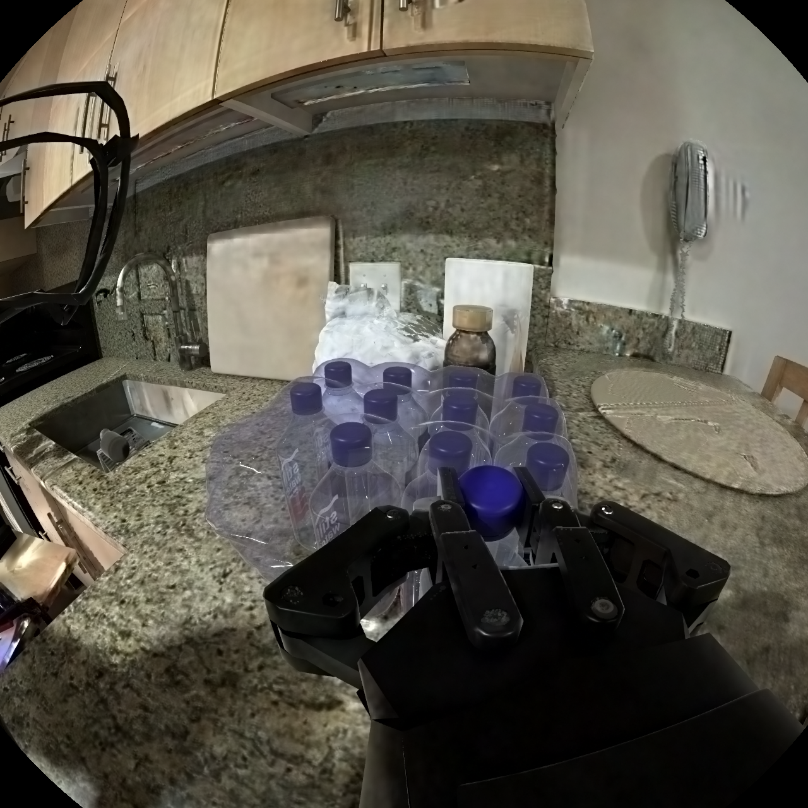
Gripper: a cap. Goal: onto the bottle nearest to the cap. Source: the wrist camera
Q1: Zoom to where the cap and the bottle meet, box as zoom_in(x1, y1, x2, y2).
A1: zoom_in(430, 430, 560, 560)
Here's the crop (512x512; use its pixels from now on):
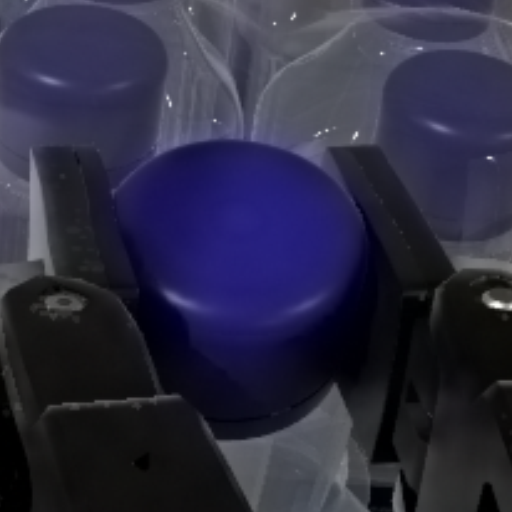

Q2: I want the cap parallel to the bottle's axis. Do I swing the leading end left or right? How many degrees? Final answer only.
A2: 0 deg

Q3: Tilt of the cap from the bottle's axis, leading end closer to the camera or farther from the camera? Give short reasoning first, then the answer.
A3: If it were straight, the cap would be seen about 49° from end-on
It's seen about 39° from end-on
Its tail end leans 49 - 39 = 10° closer to the camera, so its leading end points farther from the camera
Final answer: Farther
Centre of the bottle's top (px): (269, 367)
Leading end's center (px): (218, 339)
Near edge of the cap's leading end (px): (194, 440)
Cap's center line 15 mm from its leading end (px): (232, 253)
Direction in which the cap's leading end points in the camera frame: [0.05, 0.84, 0.55]
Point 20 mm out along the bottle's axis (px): (297, 235)
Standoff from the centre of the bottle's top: 4.6 mm
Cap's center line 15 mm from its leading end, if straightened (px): (236, 238)
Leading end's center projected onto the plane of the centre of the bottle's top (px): (212, 368)
